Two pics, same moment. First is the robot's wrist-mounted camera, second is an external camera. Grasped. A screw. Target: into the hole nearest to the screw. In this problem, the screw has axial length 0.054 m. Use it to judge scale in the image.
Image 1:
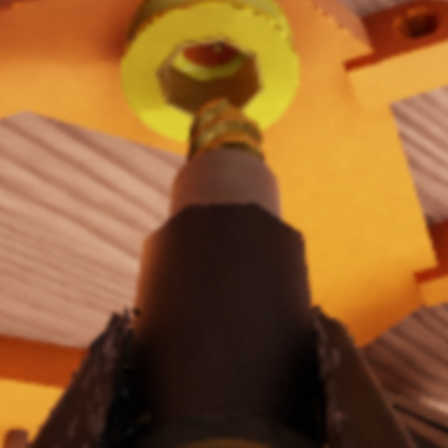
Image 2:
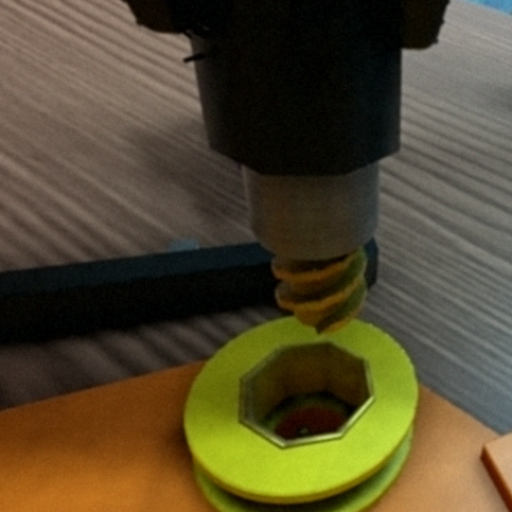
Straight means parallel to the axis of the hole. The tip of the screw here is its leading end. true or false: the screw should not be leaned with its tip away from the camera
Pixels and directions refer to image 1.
true
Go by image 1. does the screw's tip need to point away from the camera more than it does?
no
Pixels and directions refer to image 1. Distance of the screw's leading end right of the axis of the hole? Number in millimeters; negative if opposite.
2.2
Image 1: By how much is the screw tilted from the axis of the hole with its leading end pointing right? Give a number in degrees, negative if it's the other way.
3
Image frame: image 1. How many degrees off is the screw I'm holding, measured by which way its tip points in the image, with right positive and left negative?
3°
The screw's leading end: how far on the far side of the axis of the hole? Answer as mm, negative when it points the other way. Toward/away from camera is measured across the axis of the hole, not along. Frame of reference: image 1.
-2.2
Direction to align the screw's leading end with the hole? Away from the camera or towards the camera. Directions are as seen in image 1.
away
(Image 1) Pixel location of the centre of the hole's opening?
[210, 81]
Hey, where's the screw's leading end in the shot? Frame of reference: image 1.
[225, 123]
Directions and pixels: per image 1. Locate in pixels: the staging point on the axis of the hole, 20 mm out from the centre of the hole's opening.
[214, 156]
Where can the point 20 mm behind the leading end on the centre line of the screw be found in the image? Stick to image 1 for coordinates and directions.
[225, 212]
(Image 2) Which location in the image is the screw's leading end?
[323, 310]
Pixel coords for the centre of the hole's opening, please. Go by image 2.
[308, 387]
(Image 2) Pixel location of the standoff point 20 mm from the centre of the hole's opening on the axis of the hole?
[305, 292]
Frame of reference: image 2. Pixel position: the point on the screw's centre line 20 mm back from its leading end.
[315, 191]
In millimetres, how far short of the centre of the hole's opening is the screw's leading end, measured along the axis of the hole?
14.5 mm
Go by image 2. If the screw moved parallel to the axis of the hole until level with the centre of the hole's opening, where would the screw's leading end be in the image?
[324, 376]
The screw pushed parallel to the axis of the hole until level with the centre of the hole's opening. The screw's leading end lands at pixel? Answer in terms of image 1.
[222, 71]
